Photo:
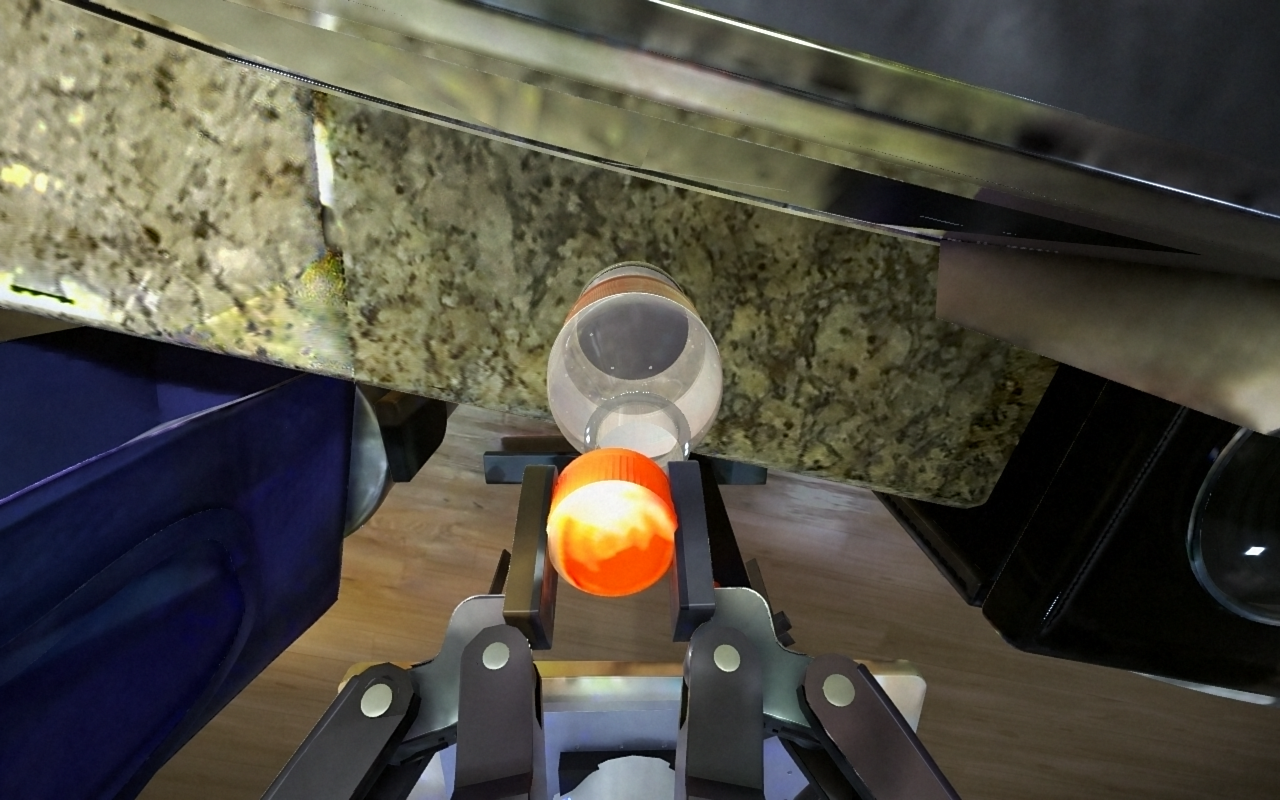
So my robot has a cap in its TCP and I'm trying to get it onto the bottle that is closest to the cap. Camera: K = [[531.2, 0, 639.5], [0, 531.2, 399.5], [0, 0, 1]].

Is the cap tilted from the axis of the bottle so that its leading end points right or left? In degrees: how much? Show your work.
Leading end at [613, 503]
10 mm back along its center line: [612, 526]
If it were straight, that would be at [611, 527]
The difference has a component of 1.0 px right
At about 4.47 px/mm, that's 1.0 / 4.47 = 0.2 mm
Its rear end leans asin(0.2 / 10) = 1° that way, so its leading end points left
Answer: Left, 1°
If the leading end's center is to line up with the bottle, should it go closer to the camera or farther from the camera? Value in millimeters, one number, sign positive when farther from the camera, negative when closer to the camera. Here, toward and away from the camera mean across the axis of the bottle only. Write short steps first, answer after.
Leading end at [613, 503], bottle at [637, 443]
Gap along the axis ≈ 34.6 mm
Pushed straight on, it lands at [615, 442]
Its miss has a component of 0.7 px closer to the camera
Scale that way ≈ 3.0 px/mm
Offset = 0.7 / 3.0 = 0.2 mm
Answer: 0.2
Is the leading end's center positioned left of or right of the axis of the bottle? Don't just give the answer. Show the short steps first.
Leading end at [613, 503], bottle at [637, 443]
Gap along the axis ≈ 34.6 mm
Pushed straight on, it lands at [615, 442]
Its miss has a component of 21.9 px left
Scale that way ≈ 3.3 px/mm
Offset = 21.9 / 3.3 = 6.6 mm
Answer: Left
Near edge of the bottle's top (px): [638, 392]
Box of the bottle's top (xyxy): [583, 392, 692, 490]
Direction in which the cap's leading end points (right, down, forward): [-0.05, -0.31, 0.95]
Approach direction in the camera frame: [-0.02, -0.35, 0.94]
